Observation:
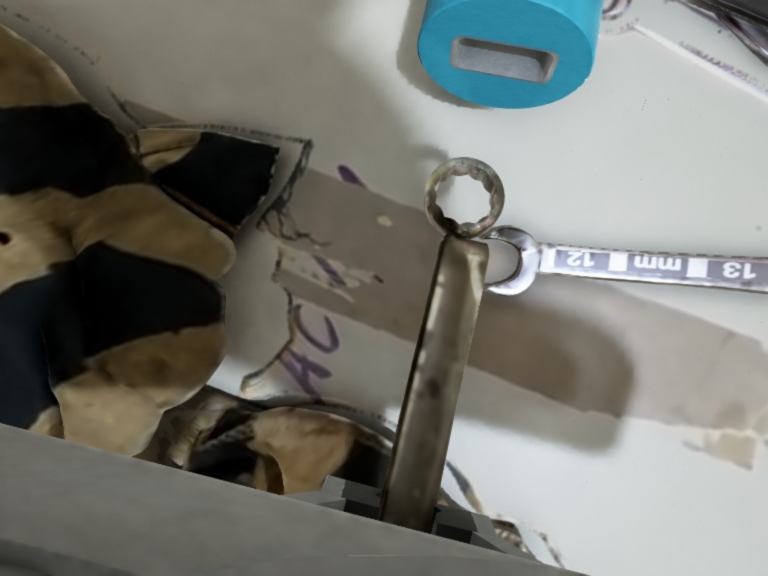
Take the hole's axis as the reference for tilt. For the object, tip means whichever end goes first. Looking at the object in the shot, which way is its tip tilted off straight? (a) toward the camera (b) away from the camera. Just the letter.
a

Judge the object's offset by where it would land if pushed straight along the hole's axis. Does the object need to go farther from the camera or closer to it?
Closer to the camera, by 1.9 mm.

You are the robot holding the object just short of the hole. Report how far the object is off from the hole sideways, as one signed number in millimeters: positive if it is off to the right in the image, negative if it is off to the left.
-3.2 mm

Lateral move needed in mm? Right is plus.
3.2 mm
